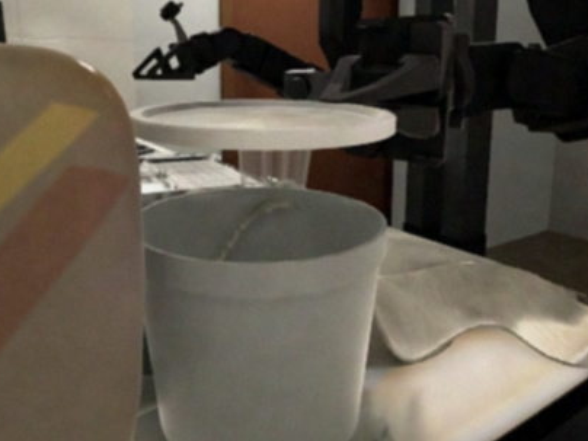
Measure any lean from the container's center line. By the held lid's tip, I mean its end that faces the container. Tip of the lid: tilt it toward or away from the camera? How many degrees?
Toward, 4°

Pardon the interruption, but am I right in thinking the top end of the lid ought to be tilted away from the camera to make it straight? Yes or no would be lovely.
Yes

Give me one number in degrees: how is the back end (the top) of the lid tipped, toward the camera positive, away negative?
+4°

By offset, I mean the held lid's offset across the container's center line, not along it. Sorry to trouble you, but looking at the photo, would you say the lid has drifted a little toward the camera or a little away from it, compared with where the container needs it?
away

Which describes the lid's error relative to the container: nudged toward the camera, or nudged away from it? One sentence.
It's nudged away from the camera.

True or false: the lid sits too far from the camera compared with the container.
True

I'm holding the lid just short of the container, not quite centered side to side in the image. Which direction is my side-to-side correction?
Leftward.
